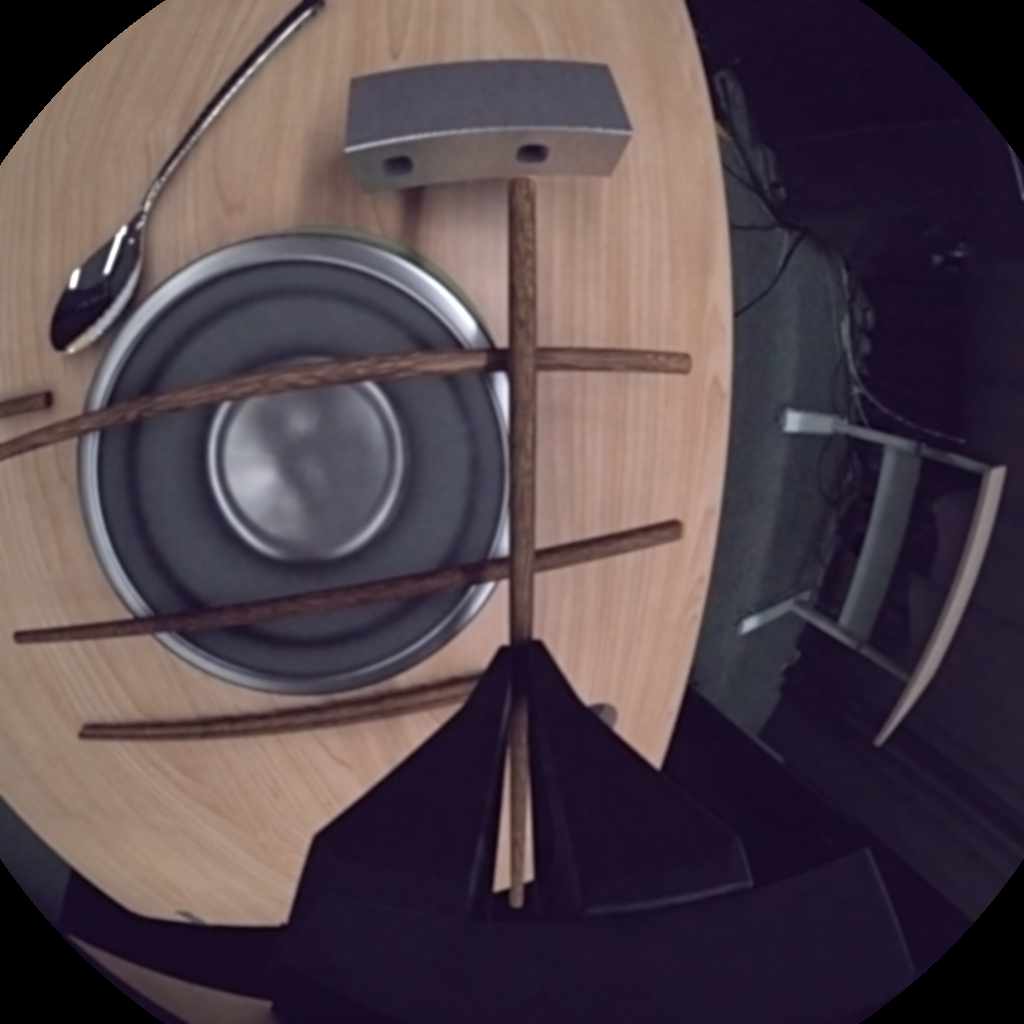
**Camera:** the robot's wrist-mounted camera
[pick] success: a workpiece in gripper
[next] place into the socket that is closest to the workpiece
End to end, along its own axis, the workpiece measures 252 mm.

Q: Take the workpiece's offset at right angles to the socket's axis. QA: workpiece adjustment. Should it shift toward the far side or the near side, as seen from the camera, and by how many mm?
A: Far side, 1.5 mm

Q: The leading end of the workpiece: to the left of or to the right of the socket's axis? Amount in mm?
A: left, 4.5 mm

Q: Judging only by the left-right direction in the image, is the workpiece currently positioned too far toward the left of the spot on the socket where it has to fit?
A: Yes

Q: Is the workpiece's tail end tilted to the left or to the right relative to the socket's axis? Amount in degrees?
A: left, 7 degrees

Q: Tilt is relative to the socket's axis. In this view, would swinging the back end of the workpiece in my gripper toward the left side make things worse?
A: Yes

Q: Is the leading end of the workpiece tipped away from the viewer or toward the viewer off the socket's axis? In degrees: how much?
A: away, 1 degree
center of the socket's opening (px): [532, 154]
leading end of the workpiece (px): [521, 183]
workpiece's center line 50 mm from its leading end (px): [522, 350]
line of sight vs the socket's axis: 51 degrees
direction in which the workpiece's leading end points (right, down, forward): [0.00, -0.99, -0.13]
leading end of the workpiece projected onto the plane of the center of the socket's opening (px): [516, 153]
